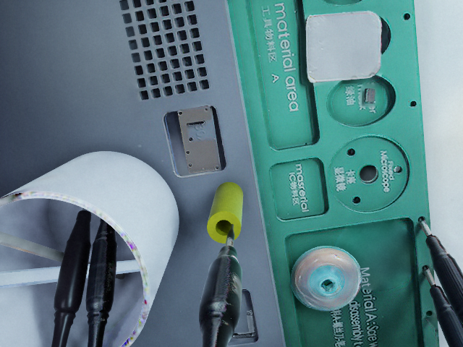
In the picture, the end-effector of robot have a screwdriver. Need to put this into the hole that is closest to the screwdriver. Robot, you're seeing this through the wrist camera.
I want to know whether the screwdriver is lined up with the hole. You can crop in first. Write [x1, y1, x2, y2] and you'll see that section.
[180, 190, 280, 290]
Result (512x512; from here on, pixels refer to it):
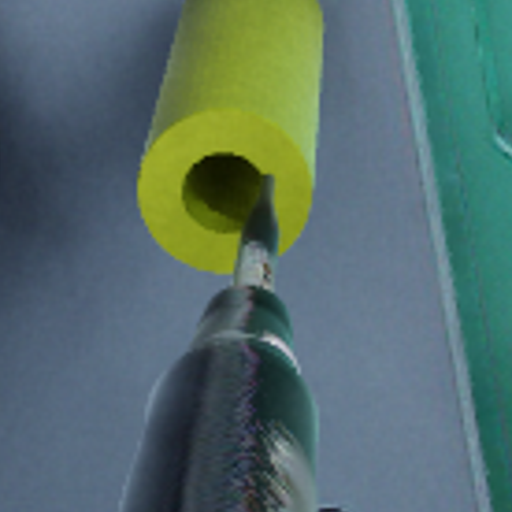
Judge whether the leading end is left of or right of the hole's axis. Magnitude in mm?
right, 3.8 mm
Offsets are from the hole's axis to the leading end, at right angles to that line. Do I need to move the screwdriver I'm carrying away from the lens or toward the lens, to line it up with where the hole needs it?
I need to move it away from the lens.
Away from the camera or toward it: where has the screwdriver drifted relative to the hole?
Toward it
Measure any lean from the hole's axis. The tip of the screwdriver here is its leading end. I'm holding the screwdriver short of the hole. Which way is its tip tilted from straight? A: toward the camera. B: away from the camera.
B
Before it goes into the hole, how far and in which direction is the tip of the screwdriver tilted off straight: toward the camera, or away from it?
2° away from the camera
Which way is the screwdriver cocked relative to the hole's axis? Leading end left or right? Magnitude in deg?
right, 1°
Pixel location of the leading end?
(268, 176)
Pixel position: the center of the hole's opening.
(224, 193)
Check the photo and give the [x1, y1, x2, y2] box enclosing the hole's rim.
[181, 152, 267, 233]
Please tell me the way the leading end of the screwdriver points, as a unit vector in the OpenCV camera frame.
[0.05, -0.22, 0.97]
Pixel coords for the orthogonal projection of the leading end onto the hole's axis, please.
(223, 199)
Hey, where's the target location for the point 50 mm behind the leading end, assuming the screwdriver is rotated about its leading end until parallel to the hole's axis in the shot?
(239, 431)
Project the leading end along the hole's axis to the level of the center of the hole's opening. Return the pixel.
(269, 170)
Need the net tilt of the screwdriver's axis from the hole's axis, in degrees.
2°
